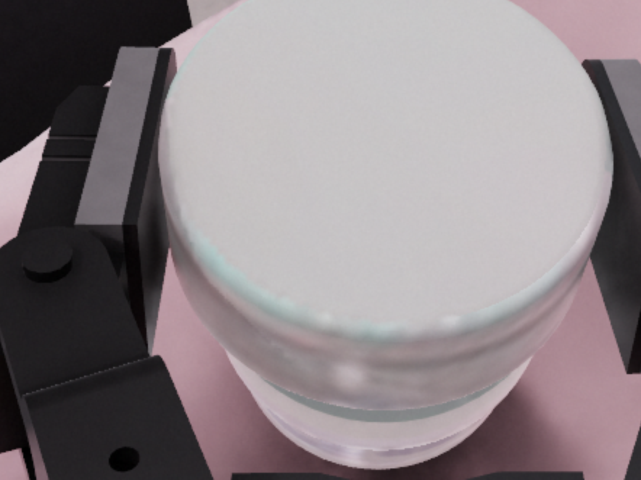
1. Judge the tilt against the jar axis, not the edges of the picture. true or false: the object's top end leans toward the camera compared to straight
false
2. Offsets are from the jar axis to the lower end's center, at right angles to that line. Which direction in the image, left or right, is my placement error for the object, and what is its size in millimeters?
Left, 0.7 mm
